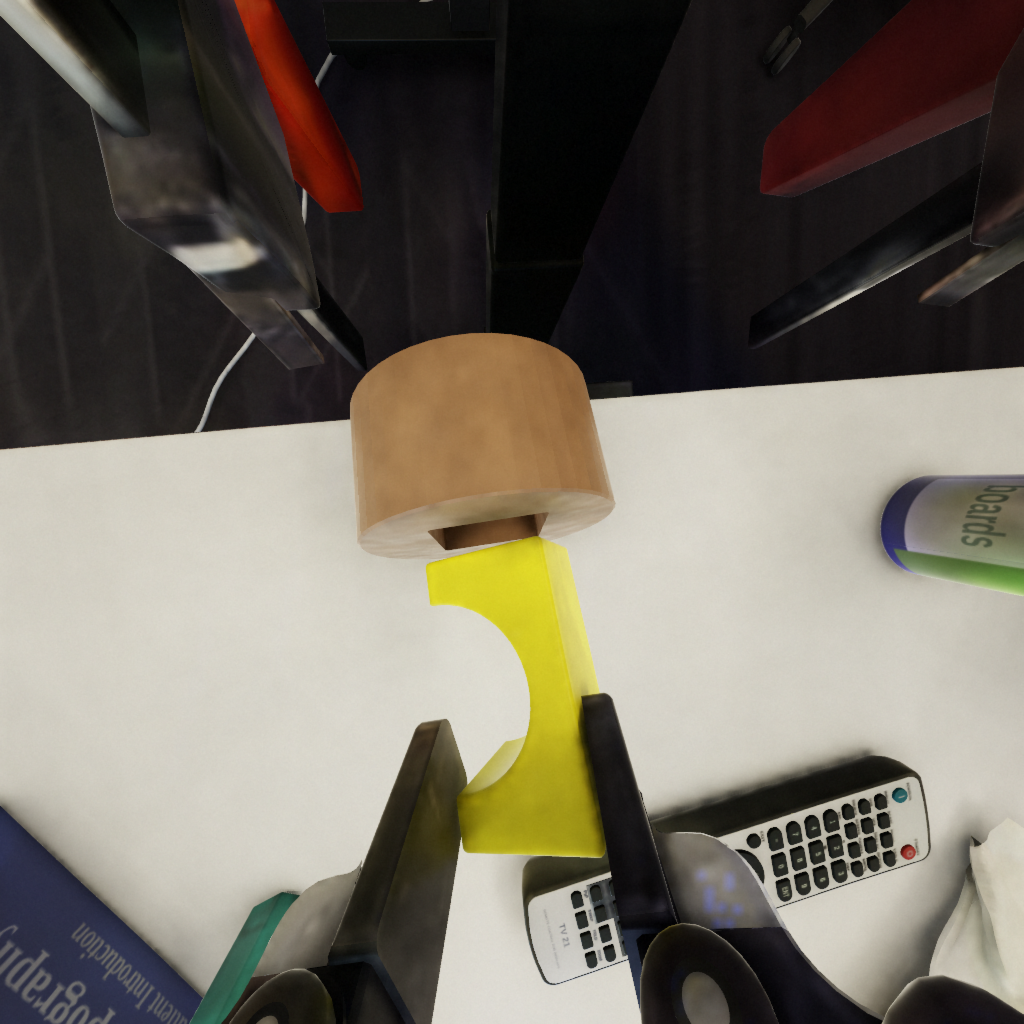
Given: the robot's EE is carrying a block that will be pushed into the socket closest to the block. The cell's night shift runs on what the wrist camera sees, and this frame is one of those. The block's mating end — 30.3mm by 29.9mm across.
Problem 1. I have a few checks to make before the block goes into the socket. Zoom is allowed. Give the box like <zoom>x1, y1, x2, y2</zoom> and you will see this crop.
<zoom>190, 350, 750, 910</zoom>
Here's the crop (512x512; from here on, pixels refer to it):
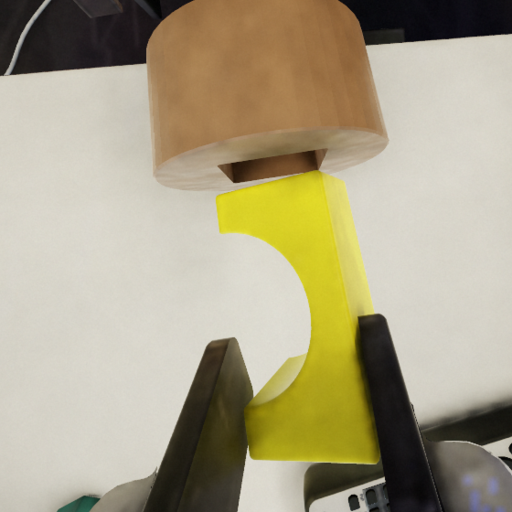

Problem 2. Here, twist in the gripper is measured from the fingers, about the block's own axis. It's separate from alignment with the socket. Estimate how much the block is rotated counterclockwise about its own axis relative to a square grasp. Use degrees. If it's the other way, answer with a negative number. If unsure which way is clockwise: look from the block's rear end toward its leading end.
12

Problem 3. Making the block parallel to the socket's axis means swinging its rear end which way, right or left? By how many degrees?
1° left

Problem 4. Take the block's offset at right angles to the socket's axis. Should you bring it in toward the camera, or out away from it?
Out away from it

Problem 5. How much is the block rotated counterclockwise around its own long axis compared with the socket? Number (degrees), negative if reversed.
22

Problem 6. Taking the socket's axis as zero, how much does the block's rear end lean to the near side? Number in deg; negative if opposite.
-1

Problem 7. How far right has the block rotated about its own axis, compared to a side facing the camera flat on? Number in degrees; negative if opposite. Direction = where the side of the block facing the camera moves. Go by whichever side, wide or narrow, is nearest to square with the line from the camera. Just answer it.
-21

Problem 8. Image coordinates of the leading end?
(285, 185)

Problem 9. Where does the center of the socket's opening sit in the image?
(275, 168)

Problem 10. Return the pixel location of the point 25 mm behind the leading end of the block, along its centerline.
(301, 275)

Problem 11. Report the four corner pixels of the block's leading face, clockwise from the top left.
(212, 194), (319, 168), (344, 179), (262, 198)

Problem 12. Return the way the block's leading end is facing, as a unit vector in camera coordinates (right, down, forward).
[-0.18, -0.95, 0.24]

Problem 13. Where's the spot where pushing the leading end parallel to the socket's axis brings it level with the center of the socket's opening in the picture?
(280, 158)

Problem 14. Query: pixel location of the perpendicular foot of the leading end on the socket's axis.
(279, 192)

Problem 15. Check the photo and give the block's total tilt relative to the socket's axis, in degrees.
1
